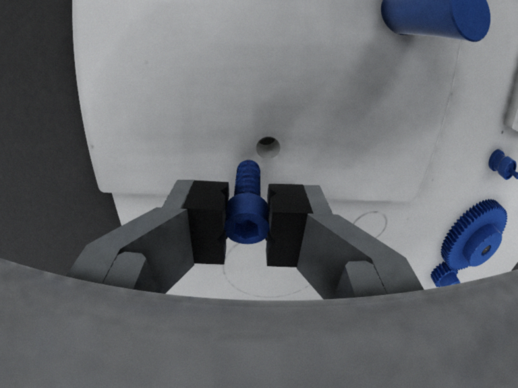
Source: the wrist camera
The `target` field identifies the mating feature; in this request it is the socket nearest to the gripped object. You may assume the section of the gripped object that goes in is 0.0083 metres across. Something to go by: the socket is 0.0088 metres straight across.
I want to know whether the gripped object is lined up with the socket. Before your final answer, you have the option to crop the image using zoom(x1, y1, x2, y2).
zoom(180, 130, 300, 250)
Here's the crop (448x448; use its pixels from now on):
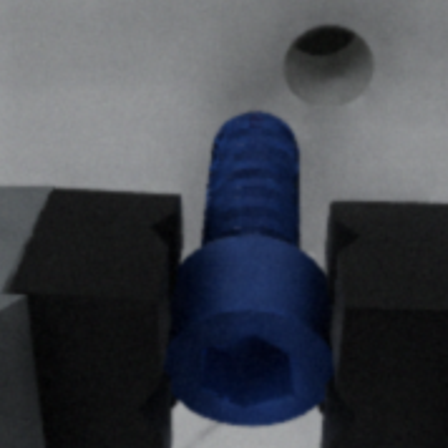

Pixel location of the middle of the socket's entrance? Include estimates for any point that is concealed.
(328, 68)

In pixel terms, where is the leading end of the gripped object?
(256, 148)

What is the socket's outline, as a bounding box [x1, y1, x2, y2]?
[284, 27, 373, 108]

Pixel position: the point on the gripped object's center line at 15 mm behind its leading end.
(253, 250)

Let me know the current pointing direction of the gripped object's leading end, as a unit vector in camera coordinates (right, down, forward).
[-0.01, -0.64, 0.77]

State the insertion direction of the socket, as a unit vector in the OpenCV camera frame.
[-0.03, -0.55, 0.84]

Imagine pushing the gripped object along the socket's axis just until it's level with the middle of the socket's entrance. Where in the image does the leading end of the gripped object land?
(256, 109)

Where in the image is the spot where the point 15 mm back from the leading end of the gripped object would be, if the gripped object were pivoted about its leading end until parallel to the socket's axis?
(256, 234)

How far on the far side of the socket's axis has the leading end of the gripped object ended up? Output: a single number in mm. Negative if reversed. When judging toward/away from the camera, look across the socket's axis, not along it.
4

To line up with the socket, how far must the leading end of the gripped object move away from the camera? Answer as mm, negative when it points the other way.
-4

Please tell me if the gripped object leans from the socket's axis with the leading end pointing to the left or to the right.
right

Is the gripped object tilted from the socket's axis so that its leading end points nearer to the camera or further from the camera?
nearer

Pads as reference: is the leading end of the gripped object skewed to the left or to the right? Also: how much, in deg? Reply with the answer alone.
left, 1°
